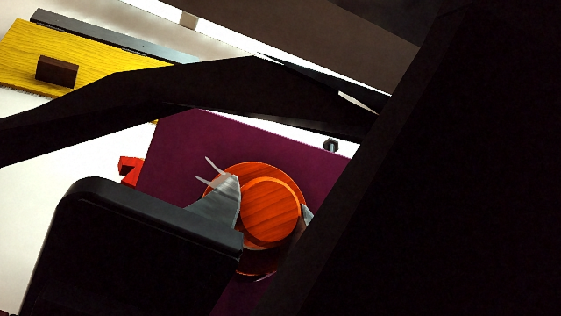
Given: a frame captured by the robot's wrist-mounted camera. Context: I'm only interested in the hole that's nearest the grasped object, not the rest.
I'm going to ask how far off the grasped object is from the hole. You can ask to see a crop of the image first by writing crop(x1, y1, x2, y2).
crop(130, 76, 370, 316)
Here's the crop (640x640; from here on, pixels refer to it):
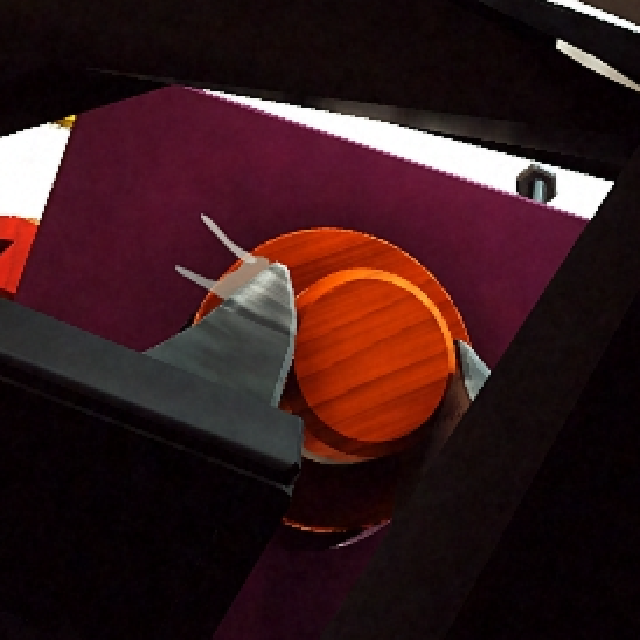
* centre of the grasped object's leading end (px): (330, 378)
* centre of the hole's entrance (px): (306, 402)
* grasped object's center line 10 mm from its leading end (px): (356, 366)
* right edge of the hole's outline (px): (442, 408)
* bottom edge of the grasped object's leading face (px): (326, 531)
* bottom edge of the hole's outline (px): (302, 551)
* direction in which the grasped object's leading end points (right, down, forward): [-0.34, 0.25, 0.91]
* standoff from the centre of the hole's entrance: 10.1 mm
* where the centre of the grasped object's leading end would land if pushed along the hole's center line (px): (311, 391)
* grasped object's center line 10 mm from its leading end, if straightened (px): (350, 363)
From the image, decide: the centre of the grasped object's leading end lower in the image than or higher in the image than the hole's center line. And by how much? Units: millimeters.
1.3 mm higher
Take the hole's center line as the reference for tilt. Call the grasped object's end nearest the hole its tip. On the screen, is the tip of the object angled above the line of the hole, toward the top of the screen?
Yes
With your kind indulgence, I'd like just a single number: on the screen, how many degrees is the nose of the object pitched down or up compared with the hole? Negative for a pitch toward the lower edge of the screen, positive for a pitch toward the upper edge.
+2°
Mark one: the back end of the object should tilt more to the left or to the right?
left
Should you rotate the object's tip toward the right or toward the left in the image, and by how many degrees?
Toward the right, 3°
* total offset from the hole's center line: 1.5 mm
